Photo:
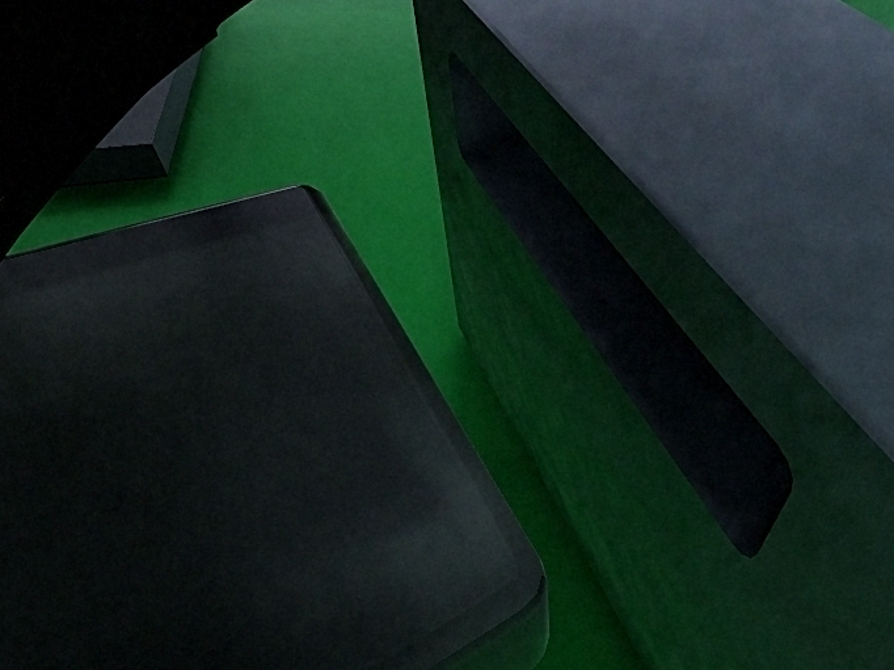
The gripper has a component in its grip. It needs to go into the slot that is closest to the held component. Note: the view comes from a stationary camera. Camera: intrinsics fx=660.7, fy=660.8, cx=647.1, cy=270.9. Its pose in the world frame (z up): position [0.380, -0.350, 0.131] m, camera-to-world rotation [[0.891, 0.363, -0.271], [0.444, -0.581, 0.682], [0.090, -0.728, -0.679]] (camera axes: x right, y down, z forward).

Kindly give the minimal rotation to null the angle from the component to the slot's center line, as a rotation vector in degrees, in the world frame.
[1, -1, -3]
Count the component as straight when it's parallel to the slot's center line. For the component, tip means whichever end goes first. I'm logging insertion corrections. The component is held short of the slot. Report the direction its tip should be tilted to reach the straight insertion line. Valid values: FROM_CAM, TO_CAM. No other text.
TO_CAM
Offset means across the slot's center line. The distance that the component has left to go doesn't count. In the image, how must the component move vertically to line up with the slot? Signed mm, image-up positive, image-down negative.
+6.7 mm
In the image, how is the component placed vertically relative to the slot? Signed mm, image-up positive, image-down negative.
-6.7 mm
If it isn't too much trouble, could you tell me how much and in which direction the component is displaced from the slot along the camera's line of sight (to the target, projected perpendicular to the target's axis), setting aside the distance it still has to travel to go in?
15.4 mm away from the camera
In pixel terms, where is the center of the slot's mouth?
(569, 256)
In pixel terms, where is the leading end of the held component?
(414, 367)
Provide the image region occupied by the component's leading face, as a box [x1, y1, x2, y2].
[317, 177, 558, 649]
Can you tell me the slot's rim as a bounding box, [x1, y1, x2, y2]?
[446, 43, 801, 568]
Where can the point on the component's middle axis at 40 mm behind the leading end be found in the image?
(42, 517)
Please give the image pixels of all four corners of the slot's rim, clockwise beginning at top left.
(446, 43), (801, 473), (749, 568), (458, 152)
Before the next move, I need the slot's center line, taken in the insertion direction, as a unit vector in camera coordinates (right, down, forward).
[0.84, -0.31, 0.45]
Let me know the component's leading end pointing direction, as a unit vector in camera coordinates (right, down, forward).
[0.81, -0.33, 0.49]
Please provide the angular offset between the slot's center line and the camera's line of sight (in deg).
69 degrees
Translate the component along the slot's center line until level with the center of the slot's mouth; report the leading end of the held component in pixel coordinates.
(551, 315)
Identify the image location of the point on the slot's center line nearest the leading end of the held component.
(409, 311)
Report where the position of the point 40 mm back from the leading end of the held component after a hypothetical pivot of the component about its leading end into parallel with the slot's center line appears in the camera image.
(45, 506)
